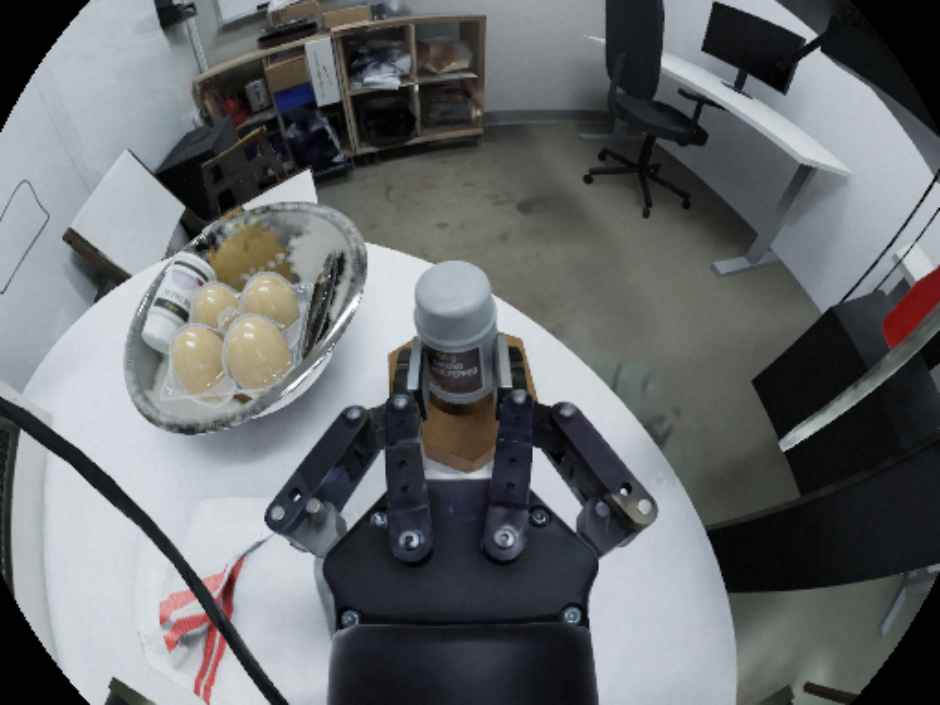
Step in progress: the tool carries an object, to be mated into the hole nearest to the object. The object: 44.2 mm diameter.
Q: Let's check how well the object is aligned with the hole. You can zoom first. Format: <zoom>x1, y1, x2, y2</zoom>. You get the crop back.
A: <zoom>340, 260, 560, 480</zoom>
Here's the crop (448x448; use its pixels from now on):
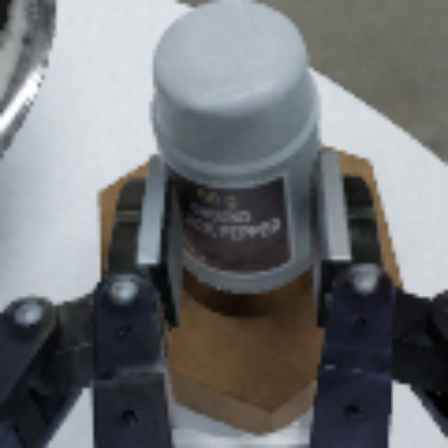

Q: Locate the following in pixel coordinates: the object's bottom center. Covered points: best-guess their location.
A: [249, 221]

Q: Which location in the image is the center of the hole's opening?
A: [246, 246]

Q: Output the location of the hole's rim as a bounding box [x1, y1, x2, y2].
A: [170, 180, 323, 318]

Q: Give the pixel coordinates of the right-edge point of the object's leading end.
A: [328, 218]

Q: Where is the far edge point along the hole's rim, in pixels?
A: [246, 180]

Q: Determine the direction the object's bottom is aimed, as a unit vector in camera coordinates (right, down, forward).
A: [0.04, 0.54, 0.84]

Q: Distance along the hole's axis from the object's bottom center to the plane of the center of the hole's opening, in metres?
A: 0.015 m

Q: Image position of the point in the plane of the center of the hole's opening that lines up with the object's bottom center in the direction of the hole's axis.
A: [249, 245]

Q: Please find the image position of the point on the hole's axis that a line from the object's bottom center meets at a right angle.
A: [246, 221]

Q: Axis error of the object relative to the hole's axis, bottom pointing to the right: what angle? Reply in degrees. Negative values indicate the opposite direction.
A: 4

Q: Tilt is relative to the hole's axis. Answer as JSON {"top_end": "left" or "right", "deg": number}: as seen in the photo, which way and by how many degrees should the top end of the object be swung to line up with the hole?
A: {"top_end": "right", "deg": 4}

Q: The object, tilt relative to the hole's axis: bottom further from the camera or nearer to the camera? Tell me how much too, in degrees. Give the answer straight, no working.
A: Nearer, 1°

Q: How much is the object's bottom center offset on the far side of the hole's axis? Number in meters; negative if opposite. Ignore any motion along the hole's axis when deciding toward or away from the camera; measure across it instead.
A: 0.000
